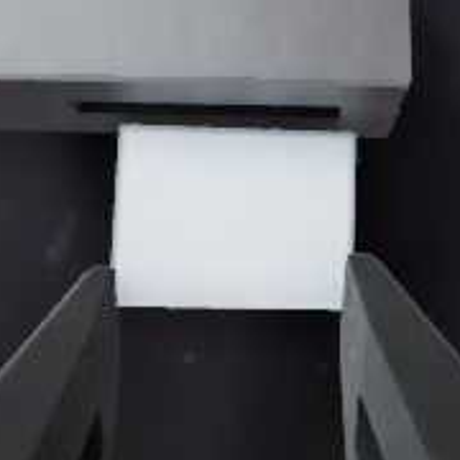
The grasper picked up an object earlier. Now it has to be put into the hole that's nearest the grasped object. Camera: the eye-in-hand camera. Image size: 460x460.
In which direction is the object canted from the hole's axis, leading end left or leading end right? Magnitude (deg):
0°
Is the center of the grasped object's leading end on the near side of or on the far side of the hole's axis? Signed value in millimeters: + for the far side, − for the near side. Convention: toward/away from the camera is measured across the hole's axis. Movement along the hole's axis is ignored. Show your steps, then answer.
Leading end at [238, 128], hole at [206, 109]
Gap along the axis ≈ 1.6 mm
Pushed straight in, it lands at [239, 115]
Its miss has a component of 4.2 px to the far side
Scale that way ≈ 1.9 px/mm
Offset = 4.2 / 1.9 = 2.2 mm
=> 2.2
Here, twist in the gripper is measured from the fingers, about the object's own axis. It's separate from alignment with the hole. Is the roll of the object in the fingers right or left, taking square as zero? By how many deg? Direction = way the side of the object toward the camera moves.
right, 5°
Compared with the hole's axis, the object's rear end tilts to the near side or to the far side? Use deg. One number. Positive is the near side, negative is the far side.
-13
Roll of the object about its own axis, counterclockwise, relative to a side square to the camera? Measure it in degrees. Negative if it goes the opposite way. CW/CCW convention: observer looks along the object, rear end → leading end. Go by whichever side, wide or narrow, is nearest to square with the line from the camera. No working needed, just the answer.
-5
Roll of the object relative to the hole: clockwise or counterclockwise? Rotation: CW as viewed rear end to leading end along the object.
clockwise
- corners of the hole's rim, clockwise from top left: [67, 101], [342, 106], [340, 118], [78, 112]
